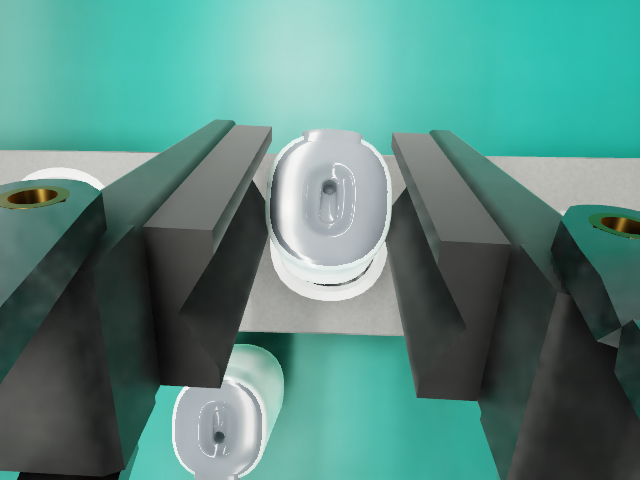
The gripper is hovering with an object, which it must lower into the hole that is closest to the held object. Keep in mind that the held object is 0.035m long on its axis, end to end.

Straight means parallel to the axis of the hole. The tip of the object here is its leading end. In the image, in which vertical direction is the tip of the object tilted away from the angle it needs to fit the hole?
Down
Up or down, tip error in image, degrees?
Down 10°
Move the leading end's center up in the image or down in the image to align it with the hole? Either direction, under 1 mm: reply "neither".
down
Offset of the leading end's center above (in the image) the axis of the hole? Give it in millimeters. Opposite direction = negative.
2
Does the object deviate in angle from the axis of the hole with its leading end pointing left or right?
left
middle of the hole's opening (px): [329, 236]
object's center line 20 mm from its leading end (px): [327, 214]
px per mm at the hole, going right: 3.5
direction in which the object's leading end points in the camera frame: [0.00, 0.15, 0.99]
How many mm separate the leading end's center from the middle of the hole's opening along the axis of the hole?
Hard to tell from nearly end-on: probably 3 to 19 mm. A side view would settle it.
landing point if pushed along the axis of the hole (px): [327, 228]
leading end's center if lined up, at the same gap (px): [328, 236]
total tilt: 10°
